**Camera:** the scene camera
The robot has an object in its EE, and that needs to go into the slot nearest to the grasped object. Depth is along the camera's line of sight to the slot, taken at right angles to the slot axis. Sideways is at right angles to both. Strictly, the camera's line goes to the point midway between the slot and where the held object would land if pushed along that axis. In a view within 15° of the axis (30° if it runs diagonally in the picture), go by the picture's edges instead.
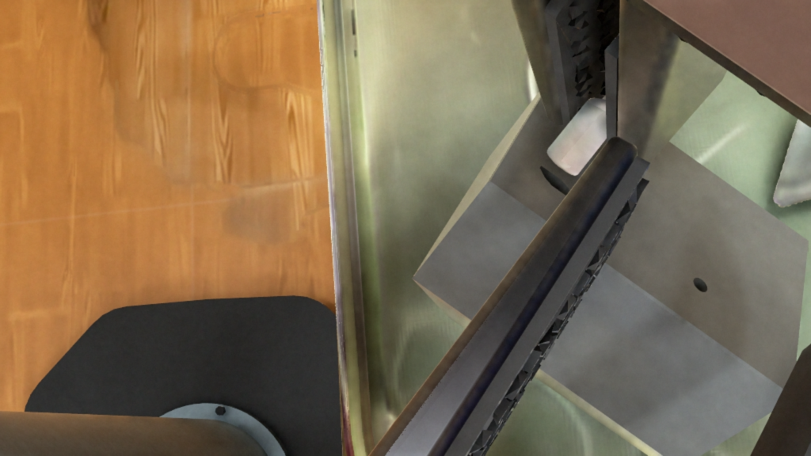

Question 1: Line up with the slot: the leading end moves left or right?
right
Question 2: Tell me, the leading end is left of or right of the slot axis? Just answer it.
left
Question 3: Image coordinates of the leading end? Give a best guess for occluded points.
(559, 165)
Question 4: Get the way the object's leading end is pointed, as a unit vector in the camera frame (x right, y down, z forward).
[-0.41, 0.60, 0.69]
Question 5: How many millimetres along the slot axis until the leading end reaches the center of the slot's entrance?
4 mm
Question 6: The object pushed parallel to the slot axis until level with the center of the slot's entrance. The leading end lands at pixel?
(548, 178)
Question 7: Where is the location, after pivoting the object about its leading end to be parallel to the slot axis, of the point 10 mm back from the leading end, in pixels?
(590, 129)
